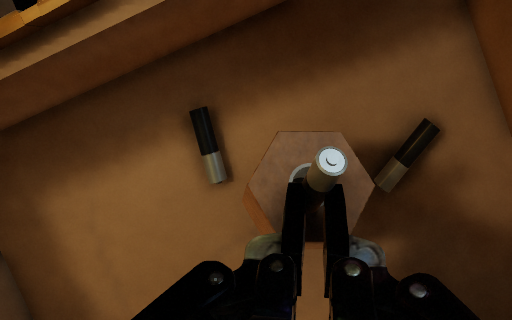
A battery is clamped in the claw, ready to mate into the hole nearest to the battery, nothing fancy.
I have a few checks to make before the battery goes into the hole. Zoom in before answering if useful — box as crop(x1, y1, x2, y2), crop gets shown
crop(220, 130, 360, 270)
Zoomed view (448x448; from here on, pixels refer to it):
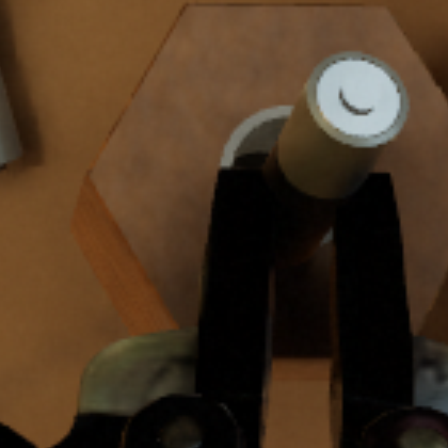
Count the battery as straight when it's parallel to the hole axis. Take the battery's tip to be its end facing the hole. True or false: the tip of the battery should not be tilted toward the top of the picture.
False
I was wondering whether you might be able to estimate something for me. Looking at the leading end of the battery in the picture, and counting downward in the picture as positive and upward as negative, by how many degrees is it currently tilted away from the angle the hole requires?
+9°
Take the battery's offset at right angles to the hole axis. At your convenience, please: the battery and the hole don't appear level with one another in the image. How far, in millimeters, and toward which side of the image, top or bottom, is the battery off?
Toward the bottom, 7.0 mm
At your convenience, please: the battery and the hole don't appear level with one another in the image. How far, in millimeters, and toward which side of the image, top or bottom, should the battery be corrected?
Toward the top, 7.0 mm
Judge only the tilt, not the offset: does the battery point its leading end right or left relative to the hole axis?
Left
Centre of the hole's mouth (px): (293, 176)
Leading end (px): (278, 229)
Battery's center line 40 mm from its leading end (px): (353, 108)
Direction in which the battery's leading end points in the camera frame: [-0.10, 0.39, 0.92]
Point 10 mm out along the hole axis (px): (308, 160)
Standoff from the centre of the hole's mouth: 0.7 mm
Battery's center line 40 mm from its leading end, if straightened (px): (345, 167)
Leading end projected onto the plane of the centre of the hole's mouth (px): (277, 230)
